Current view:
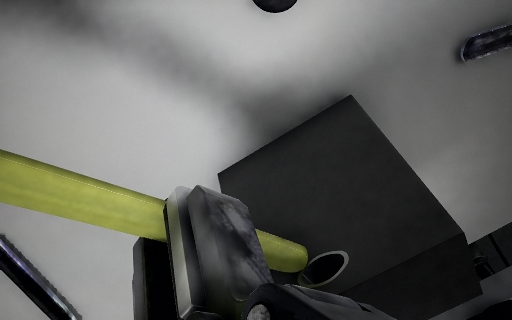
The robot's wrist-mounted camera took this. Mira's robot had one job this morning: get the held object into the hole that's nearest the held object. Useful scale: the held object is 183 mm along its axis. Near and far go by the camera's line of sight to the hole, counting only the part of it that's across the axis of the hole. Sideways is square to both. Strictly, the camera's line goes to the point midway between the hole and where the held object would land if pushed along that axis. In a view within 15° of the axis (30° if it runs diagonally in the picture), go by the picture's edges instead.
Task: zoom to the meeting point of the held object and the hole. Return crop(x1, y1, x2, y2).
crop(240, 200, 360, 320)
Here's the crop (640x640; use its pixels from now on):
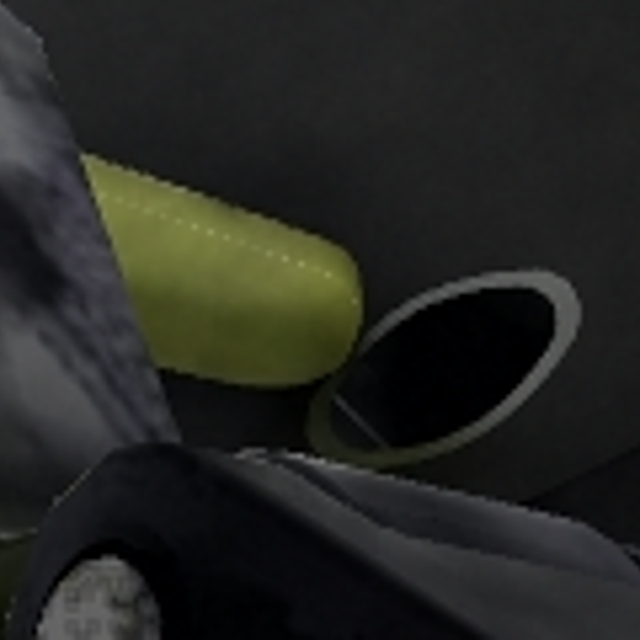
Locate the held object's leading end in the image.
[323, 325]
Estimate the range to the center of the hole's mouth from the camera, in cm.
14.1 cm
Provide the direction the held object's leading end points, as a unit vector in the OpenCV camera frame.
[0.76, 0.34, 0.55]
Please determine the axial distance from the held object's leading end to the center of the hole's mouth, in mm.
2 mm
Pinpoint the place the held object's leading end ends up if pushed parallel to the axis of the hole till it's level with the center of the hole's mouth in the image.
[335, 338]
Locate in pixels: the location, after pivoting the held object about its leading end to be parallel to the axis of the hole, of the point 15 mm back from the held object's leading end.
[223, 218]
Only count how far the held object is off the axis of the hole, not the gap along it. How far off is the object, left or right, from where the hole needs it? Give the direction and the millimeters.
4 mm left
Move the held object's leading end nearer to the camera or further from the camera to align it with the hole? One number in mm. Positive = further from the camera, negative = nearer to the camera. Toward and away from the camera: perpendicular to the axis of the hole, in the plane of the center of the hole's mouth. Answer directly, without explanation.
-7
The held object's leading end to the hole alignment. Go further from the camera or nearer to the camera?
nearer
